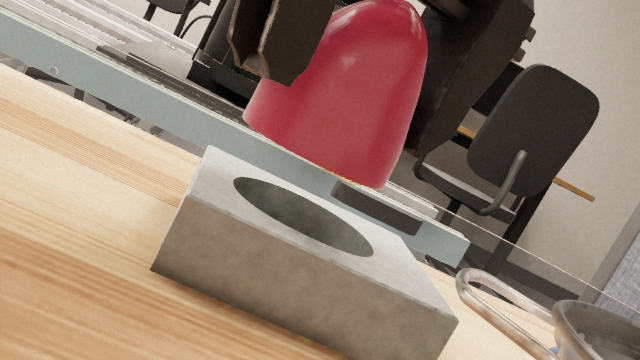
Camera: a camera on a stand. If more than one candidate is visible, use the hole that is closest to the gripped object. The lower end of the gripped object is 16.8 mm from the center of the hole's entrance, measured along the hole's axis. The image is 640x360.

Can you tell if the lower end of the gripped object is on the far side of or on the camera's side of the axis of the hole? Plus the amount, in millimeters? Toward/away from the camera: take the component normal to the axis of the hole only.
2.1 mm to the camera's side
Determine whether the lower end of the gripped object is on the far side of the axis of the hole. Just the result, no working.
no
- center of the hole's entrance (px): [304, 214]
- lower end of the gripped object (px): [313, 151]
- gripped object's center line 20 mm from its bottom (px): [348, 83]
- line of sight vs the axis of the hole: 77°
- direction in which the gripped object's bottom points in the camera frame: [-0.46, 0.87, 0.17]
